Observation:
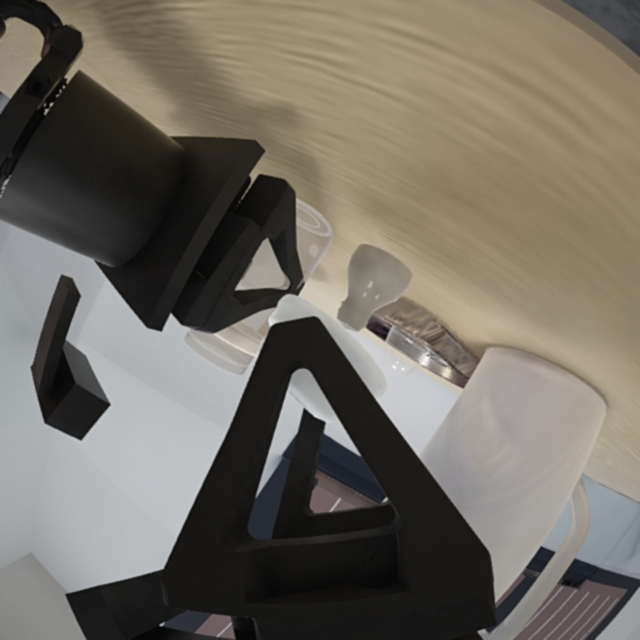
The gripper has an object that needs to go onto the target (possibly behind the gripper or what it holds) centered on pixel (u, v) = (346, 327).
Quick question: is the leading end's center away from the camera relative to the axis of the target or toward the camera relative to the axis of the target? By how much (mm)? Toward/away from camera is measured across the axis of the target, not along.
Unclear from this view: somewhere between 19.0 mm toward and 3.0 mm away. A closer look or another angle would help.
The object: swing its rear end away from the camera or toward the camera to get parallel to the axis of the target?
away
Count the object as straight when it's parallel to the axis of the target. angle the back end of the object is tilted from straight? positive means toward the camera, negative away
+14°
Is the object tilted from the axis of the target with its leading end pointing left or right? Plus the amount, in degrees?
11° right
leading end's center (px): (334, 345)
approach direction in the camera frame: [0.53, -0.85, 0.05]
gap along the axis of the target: 8.3 mm
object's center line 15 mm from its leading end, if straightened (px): (312, 379)
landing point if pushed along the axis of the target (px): (346, 326)
